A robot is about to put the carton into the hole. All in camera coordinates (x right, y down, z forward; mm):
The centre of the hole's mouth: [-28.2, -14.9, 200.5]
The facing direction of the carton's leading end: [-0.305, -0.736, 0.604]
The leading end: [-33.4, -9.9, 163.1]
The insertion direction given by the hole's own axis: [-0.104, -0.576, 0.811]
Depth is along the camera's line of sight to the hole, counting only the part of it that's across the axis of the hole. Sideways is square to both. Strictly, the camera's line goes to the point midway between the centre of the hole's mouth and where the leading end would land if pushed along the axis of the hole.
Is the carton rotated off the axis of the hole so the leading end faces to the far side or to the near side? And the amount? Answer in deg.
13 deg to the near side
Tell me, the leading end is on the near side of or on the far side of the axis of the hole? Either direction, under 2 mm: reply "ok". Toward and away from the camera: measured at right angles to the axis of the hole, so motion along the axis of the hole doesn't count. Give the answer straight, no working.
Near side
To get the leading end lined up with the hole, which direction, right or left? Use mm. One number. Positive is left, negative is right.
-11.2
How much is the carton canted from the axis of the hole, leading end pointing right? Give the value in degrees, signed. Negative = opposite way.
-14
